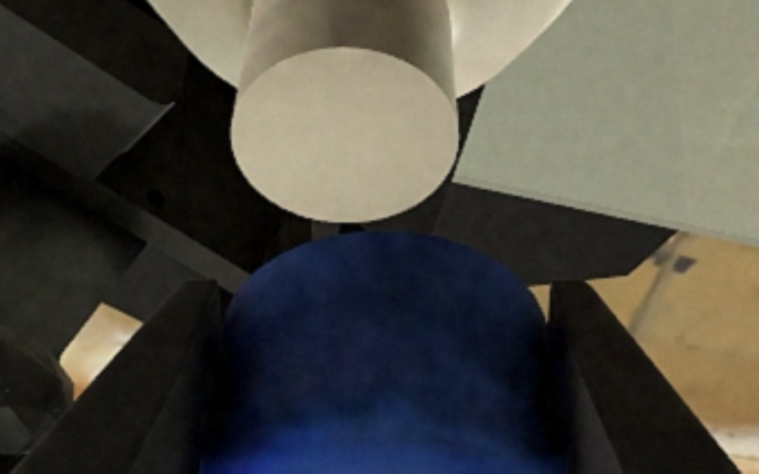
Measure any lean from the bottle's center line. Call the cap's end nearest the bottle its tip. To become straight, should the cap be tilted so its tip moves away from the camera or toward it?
It should be tilted so its tip moves away from the camera.
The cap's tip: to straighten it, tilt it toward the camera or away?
Away, by 2°.
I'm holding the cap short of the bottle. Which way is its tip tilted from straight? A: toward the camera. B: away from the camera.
A
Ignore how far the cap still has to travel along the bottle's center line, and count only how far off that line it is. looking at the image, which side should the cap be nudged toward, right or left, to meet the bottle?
left
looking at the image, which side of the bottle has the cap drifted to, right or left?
right
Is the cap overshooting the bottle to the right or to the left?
right
